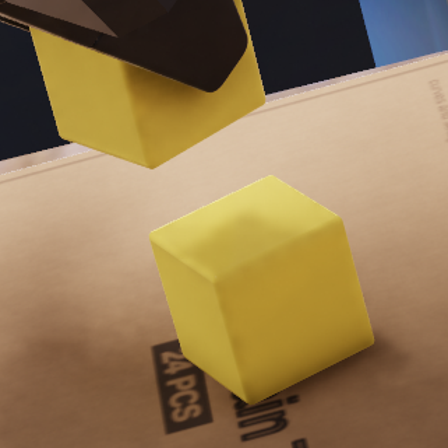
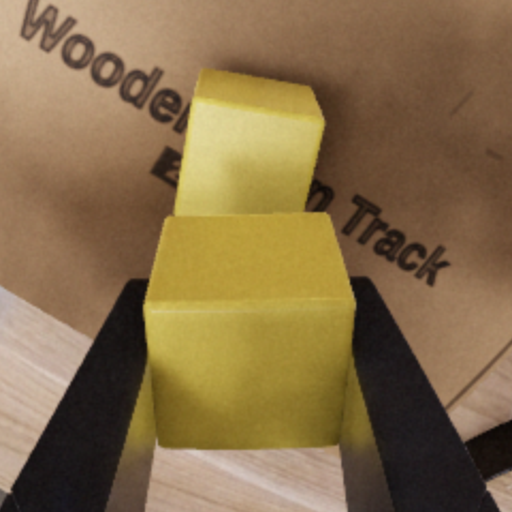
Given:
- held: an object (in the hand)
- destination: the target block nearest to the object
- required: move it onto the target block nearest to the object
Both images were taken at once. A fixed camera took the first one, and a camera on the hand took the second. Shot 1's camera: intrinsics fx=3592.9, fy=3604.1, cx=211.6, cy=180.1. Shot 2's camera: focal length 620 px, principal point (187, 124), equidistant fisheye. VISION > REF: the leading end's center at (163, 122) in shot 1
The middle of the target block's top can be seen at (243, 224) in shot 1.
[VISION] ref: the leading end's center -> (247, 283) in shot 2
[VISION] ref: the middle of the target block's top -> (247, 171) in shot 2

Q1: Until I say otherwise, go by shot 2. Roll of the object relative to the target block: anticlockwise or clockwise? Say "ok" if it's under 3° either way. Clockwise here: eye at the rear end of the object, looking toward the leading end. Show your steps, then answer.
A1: Across its leading end, its midline runs from (169, 283) to (325, 281)
Matched to the target block, that would run from (170, 270) to (323, 294)
So it's rolled about 12° anticlockwise
=> Anticlockwise
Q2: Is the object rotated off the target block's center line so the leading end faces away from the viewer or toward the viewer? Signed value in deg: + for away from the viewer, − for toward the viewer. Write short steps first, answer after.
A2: Leading end at (247, 283)
20 mm back along its center line: (249, 360)
If it were straight, that would be at (247, 362)
The difference has a component of 1.7 px toward the viewer
At about 5.65 px/mm, that's 1.7 / 5.65 = 0.3 mm
Its rear end leans asin(0.3 / 20) = 1° that way, so its leading end points away from the viewer
=> 1
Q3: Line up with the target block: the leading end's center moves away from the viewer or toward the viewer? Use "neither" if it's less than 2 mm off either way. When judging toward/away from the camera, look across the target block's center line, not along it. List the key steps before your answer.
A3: Shot 2: leading end at (247, 283), target block at (247, 171)
Shot 1: leading end at (163, 122), target block at (243, 224)
Let g be the gap along the axis, d the offset away from shot 2's camera, and s the offset to the right in shot 2
s ≈ -0.2 mm
In shot 2 it looks 18.1 mm out along the axis: 0.38 g + 0.93 d = 18.1
In shot 1 it looks 19.6 mm out along the axis: 0.89 g - 0.24 d - 0.37 s = 19.6
Solving: g = 24.5 mm, d = 9.5 mm
=> Toward
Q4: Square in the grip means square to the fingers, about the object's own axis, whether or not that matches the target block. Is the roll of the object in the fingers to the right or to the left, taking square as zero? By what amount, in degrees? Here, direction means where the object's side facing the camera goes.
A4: 1° left
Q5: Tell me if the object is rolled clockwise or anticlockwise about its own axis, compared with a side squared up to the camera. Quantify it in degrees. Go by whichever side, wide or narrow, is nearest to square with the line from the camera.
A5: 1° clockwise
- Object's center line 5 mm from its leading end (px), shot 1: (156, 95)
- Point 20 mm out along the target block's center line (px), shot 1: (214, 120)
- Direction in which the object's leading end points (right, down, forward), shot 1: [0.23, 0.87, 0.44]
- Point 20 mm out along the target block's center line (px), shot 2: (248, 217)
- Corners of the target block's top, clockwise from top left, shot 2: (192, 95), (327, 119), (297, 240), (171, 218)
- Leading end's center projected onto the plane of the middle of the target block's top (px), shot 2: (247, 216)
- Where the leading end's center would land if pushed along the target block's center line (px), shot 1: (200, 250)
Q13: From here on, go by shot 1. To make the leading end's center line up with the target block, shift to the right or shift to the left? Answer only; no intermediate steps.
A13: Right
